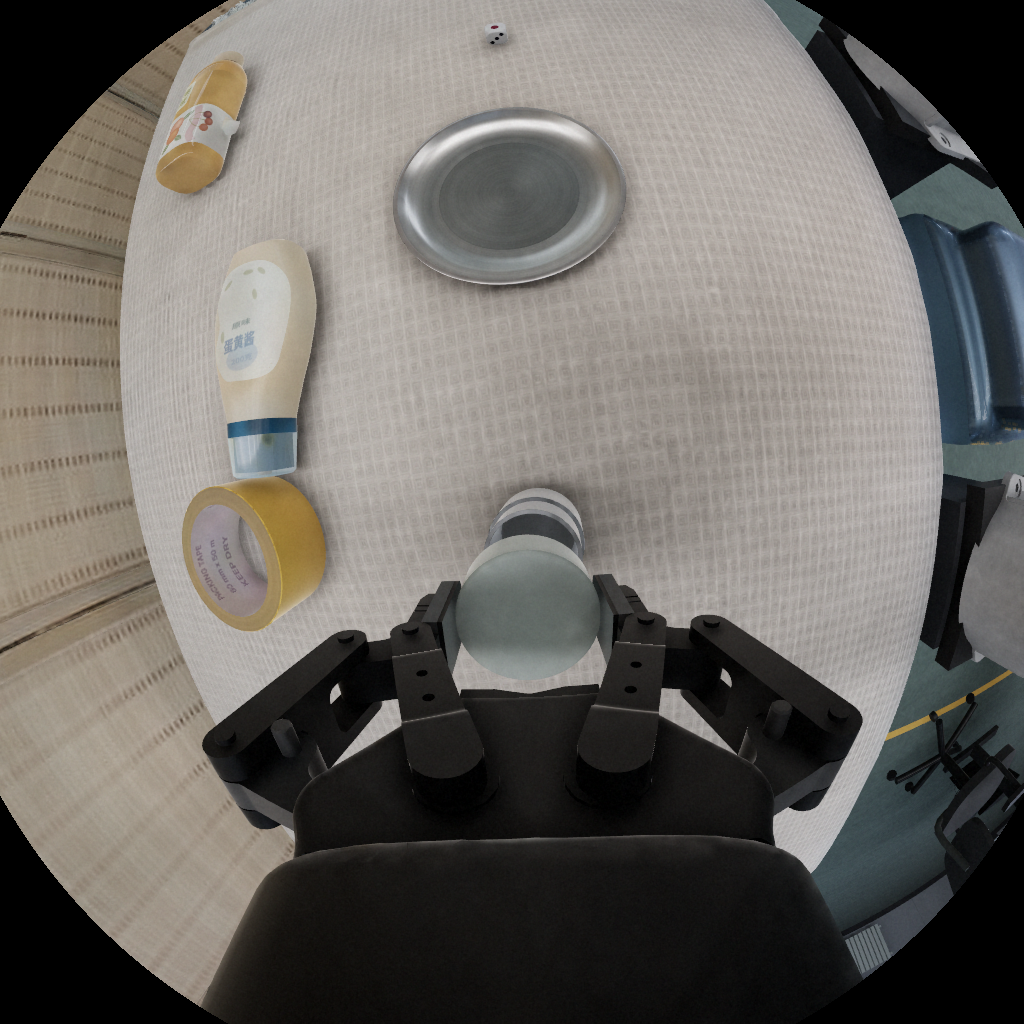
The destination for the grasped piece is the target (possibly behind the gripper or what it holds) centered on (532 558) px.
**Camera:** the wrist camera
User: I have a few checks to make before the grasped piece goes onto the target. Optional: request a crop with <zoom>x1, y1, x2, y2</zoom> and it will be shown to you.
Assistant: <zoom>400, 470, 610, 680</zoom>
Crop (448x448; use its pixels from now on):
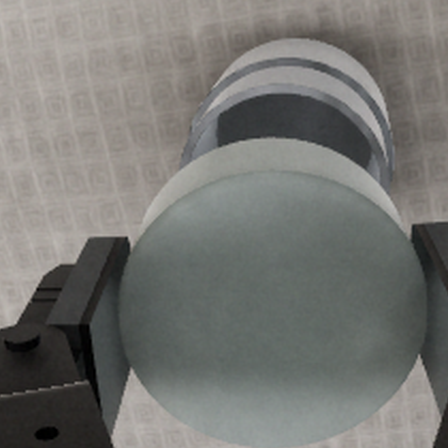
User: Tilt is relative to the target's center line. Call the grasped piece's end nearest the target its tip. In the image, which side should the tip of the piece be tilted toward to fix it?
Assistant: Right
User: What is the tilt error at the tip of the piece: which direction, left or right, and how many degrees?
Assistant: Left, 5°
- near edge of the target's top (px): x=305, y=85
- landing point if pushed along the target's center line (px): x=281, y=225
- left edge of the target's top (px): x=178, y=165
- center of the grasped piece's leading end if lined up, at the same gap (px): x=273, y=229
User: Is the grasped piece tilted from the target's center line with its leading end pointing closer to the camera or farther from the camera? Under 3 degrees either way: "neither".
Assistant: neither
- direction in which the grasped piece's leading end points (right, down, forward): [0.03, -0.19, 0.98]
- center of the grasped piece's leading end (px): x=271, y=270
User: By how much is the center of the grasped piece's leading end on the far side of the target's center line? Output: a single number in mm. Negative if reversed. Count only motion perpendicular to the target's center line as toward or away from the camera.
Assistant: +8.2
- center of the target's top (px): x=282, y=188
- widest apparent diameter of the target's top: 213 px
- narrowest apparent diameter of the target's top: 198 px
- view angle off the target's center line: 19 degrees
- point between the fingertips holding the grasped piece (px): x=272, y=288
